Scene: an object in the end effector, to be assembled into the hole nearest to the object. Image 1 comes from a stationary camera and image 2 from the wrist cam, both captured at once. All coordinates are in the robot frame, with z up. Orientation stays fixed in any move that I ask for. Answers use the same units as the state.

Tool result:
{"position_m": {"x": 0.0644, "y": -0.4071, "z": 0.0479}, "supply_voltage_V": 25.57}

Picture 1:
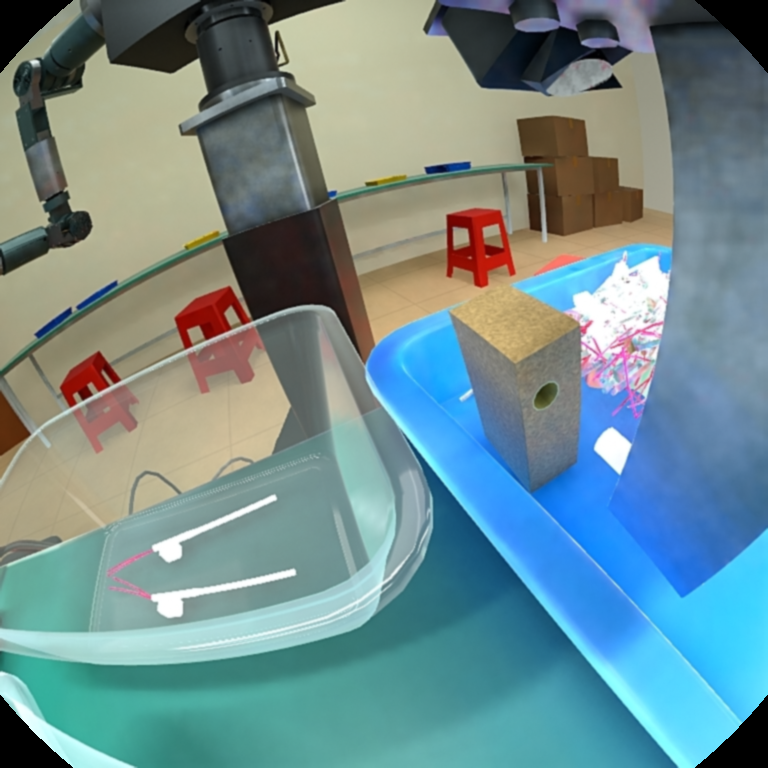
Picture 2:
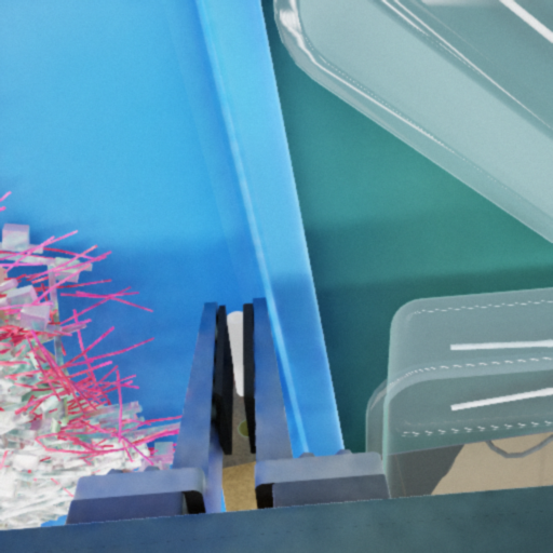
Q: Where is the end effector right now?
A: {"x": 0.0644, "y": -0.4071, "z": 0.0479}
